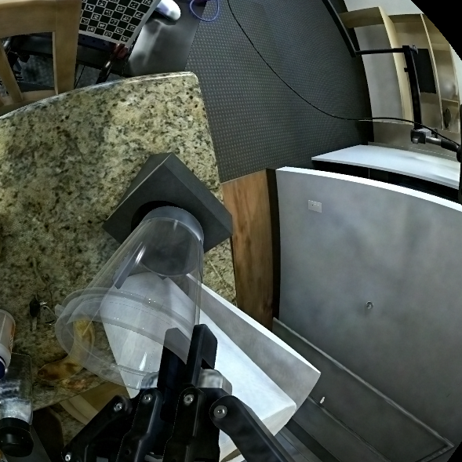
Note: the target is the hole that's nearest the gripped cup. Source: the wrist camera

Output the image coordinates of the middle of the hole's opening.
(162, 230)
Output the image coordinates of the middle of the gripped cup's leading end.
(171, 234)
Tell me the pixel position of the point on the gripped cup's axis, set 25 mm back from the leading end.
(166, 247)
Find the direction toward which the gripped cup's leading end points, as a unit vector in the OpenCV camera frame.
[0.19, -0.58, 0.79]
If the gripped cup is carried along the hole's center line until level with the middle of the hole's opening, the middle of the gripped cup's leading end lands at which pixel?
(172, 231)
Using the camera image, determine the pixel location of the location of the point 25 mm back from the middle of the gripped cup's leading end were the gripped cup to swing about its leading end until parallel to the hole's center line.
(167, 247)
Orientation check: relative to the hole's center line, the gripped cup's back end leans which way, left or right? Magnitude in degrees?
1 degree left
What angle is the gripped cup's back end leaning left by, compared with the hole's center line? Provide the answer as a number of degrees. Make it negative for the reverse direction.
1
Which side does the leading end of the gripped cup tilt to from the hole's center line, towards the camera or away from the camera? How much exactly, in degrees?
0 degrees
